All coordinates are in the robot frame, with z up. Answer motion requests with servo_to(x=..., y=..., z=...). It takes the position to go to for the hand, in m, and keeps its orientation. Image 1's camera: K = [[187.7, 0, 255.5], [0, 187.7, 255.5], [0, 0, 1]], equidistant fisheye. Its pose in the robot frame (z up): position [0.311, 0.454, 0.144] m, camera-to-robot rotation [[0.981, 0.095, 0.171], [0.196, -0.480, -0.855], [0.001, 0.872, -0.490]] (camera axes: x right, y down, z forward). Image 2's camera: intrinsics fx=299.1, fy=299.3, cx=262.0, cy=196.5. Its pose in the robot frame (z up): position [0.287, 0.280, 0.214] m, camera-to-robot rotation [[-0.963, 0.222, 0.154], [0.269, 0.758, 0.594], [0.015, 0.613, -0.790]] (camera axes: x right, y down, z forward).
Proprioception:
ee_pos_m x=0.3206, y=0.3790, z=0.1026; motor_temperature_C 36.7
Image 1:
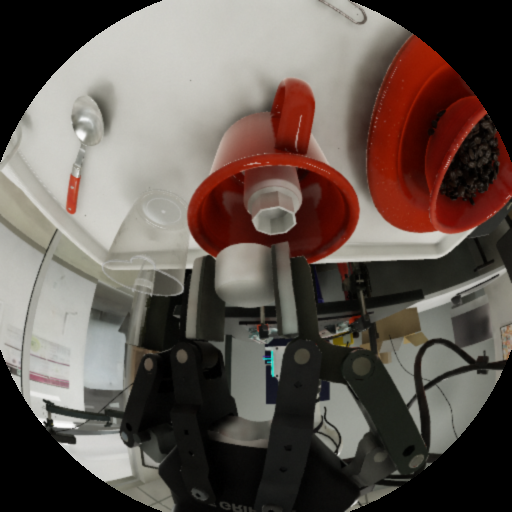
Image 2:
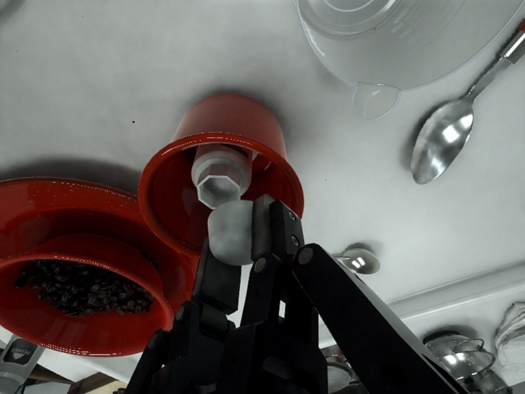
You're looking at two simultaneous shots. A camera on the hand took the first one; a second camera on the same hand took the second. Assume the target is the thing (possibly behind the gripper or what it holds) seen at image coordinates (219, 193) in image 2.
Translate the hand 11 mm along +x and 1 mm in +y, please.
servo_to(x=0.3316, y=0.3800, z=0.1026)
